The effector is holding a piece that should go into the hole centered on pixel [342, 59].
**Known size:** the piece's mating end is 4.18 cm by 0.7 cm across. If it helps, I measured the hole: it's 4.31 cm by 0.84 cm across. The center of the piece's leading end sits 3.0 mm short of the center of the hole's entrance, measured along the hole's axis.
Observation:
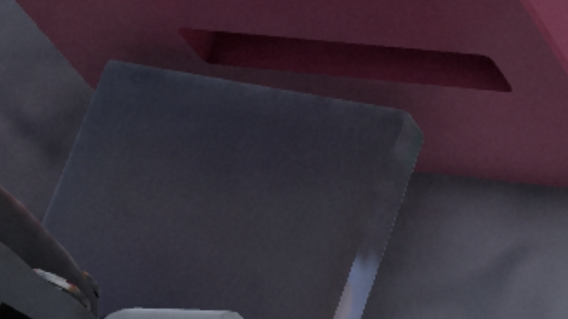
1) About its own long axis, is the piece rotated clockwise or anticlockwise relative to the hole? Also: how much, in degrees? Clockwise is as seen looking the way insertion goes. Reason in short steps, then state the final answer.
Across its leading end, its midline runs from [117, 69] to [420, 115]
Matched to the hole, that would run from [123, 76] to [415, 107]
So it's rolled about 5° clockwise
=> 5 degrees clockwise
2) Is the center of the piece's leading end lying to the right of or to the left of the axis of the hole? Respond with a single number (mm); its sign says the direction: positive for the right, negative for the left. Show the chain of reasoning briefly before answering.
Leading end at [266, 91], hole at [342, 59]
Gap along the axis ≈ 3.0 mm
Pushed straight in, it lands at [274, 70]
Its miss has a component of 59.8 px to the left
Scale that way ≈ 8.34 px/mm
Offset = 59.8 / 8.34 = 7.2 mm
=> -7.2
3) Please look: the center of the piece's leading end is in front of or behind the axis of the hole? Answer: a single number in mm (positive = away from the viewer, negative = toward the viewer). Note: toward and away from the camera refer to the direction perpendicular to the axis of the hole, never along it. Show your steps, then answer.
Leading end at [266, 91], hole at [342, 59]
Gap along the axis ≈ 3.0 mm
Pushed straight in, it lands at [274, 70]
Its miss has a component of 34.4 px away from the viewer
Scale that way ≈ 3.47 px/mm
Offset = 34.4 / 3.47 = 9.9 mm
=> 9.9
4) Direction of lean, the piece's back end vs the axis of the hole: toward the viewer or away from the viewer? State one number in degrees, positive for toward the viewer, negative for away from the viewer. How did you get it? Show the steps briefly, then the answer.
If it were straight, the piece would be seen about 66° from end-on
It's seen about 67° from end-on
Its back end leans 67 - 66 = 1° away from the viewer, so its leading end points toward the viewer
=> -1
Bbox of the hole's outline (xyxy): [174, 27, 515, 93]
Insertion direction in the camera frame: [0.28, -0.88, 0.39]
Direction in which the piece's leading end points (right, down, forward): [0.29, -0.88, 0.37]
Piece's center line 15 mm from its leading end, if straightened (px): [225, 198]
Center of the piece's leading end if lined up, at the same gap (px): [334, 81]
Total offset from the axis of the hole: 12.2 mm
